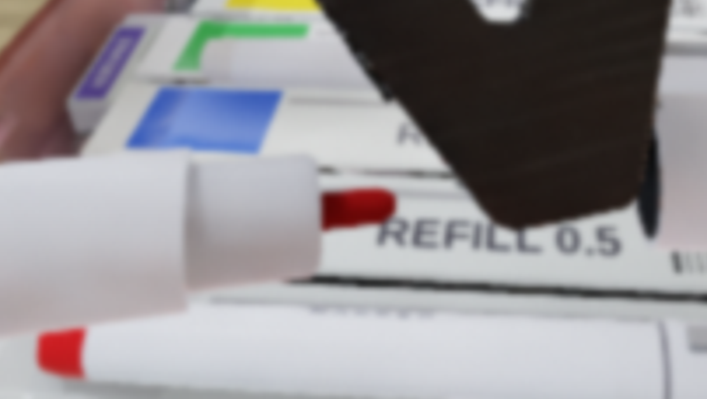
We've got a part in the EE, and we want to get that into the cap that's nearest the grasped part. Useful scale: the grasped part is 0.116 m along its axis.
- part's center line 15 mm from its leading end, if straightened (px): (232, 202)
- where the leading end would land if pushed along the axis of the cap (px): (638, 205)
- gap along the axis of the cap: 22.0 mm
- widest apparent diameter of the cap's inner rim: 139 px
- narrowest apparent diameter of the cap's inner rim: 27 px

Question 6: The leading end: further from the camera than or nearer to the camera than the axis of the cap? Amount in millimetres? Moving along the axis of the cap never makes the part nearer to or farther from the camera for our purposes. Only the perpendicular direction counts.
4.2 mm further

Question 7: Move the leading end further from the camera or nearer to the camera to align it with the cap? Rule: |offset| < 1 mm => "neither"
nearer
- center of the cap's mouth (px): (645, 169)
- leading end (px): (397, 203)
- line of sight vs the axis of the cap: 78°

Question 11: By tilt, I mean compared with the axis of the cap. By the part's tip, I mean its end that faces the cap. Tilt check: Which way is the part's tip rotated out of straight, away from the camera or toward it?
The tip is rotated 14° away from the camera.

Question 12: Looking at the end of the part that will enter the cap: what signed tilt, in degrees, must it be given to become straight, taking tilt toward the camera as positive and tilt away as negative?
14°
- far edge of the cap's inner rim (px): (633, 170)

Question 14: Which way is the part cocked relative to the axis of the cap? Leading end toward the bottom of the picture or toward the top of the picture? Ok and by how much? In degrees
6° up

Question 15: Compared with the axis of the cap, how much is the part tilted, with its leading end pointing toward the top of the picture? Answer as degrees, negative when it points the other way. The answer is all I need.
6
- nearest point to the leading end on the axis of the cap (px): (394, 167)
